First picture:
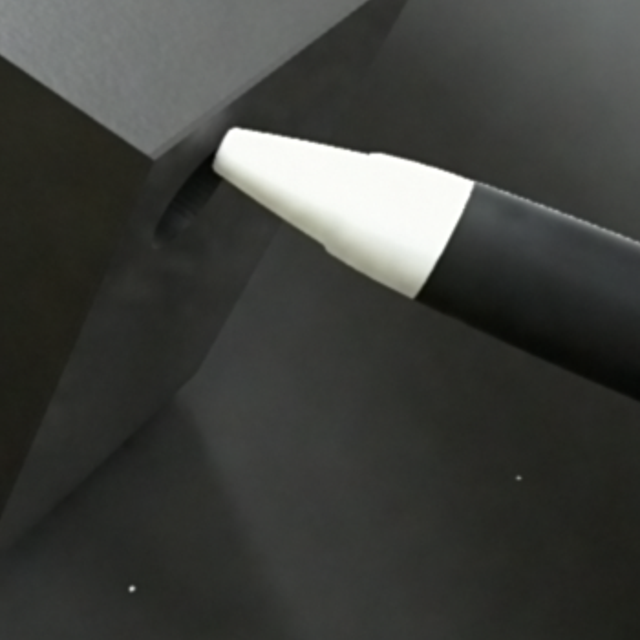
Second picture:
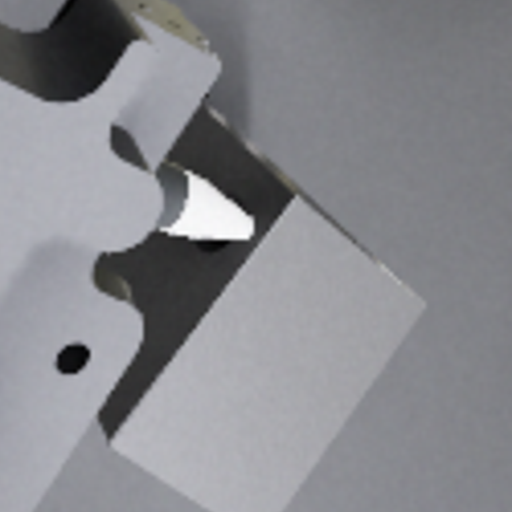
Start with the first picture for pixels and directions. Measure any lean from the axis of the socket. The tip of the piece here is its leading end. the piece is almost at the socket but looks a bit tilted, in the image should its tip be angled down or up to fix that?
its tip should be angled up.

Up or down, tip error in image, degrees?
Down 11°

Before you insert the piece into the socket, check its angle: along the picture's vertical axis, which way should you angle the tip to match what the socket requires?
Up

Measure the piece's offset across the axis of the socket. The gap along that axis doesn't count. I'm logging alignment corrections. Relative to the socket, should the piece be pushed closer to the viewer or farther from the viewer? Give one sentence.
It should be pushed farther from the viewer.

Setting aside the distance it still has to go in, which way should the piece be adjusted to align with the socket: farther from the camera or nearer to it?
Farther

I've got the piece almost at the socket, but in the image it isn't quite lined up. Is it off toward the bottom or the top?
top

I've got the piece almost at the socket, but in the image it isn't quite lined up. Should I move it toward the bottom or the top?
bottom

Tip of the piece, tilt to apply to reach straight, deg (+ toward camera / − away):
-7°

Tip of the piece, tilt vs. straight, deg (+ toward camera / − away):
7°
